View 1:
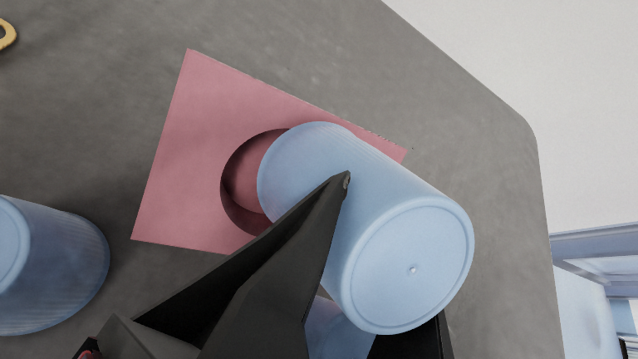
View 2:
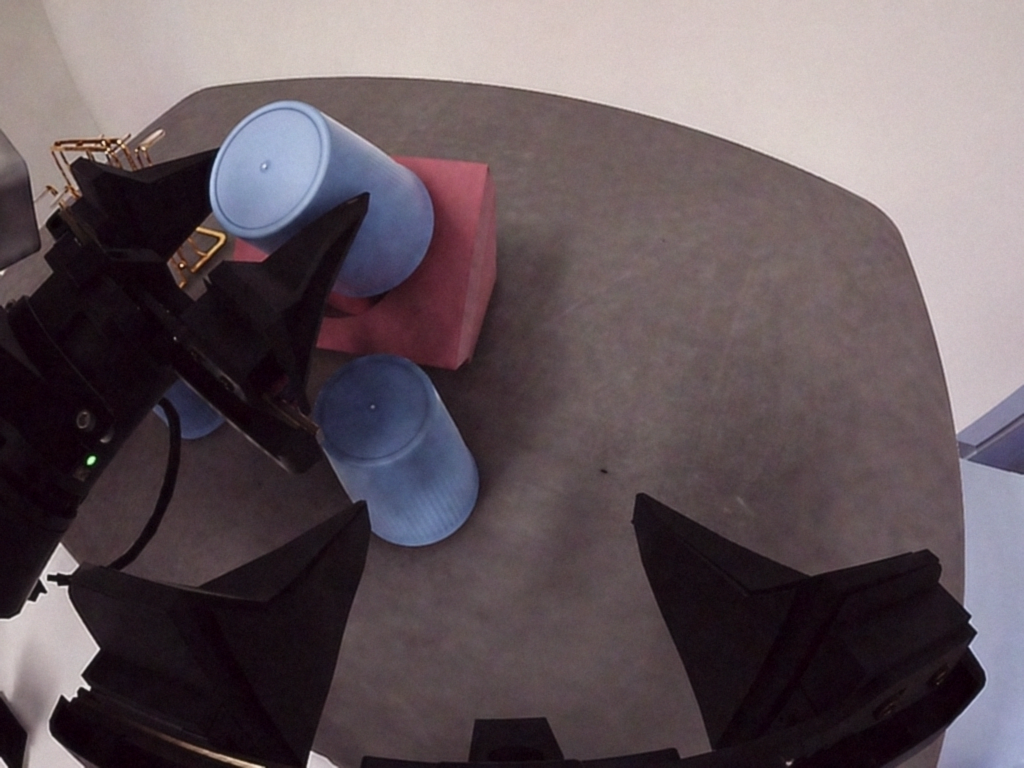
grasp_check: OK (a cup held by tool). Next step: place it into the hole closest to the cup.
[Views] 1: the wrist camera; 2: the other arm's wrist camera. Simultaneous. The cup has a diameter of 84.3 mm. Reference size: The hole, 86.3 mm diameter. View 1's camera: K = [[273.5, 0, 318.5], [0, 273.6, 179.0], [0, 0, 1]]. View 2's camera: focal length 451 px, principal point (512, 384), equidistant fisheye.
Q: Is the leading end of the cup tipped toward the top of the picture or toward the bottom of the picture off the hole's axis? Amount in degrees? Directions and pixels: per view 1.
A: 6 deg down

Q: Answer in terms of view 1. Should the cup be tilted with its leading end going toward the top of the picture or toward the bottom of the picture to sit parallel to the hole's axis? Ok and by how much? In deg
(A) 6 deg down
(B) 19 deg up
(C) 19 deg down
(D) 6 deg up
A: D

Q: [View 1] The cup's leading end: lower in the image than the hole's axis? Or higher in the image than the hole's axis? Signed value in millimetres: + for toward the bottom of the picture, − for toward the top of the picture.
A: -4.8
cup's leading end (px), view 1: (316, 181)
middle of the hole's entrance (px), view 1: (283, 188)
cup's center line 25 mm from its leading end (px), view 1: (329, 193)
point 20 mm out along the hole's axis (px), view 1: (290, 200)
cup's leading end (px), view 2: (365, 226)
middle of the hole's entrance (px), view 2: (338, 248)
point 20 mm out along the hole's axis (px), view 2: (324, 246)
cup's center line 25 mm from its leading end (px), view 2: (348, 216)
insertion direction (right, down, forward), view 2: [0.04, -0.20, 0.98]
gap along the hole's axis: 6.5 mm
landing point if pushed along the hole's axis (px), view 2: (369, 228)
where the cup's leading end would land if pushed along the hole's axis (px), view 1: (314, 178)

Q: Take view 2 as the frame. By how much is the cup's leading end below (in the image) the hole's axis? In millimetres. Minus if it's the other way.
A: -16.9
